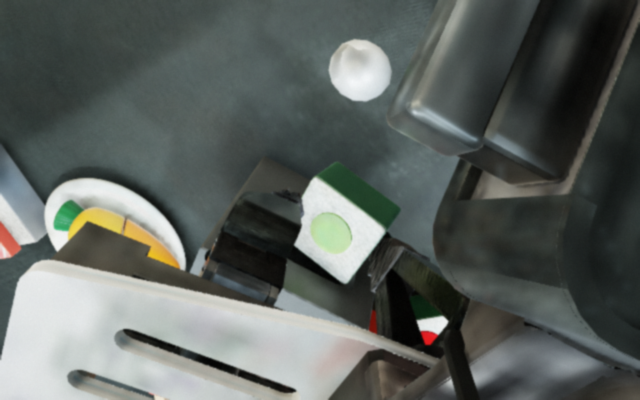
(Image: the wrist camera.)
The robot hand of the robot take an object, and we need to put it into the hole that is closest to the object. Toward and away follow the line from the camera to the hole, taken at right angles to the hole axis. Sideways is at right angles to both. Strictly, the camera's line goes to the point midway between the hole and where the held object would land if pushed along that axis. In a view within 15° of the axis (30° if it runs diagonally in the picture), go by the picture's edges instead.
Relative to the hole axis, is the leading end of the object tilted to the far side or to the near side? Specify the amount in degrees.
1° to the near side

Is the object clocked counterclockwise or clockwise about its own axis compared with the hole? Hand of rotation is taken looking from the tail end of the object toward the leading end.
clockwise

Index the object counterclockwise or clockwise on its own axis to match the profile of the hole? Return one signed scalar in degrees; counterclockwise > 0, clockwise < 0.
+16

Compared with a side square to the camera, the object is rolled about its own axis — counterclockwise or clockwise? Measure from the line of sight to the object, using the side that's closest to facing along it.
clockwise

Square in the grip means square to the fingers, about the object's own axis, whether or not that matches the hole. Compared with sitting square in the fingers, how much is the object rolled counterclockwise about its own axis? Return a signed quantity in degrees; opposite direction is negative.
-23
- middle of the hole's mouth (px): [318, 254]
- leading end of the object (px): [322, 249]
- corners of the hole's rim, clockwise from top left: [288, 218], [360, 256], [352, 292], [273, 251]
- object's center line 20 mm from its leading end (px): [341, 220]
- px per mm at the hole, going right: 2.1
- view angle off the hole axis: 50°
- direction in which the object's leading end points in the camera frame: [-0.43, 0.72, 0.55]
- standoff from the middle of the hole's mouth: 4 mm
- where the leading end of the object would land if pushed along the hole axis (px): [319, 254]
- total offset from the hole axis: 0 mm
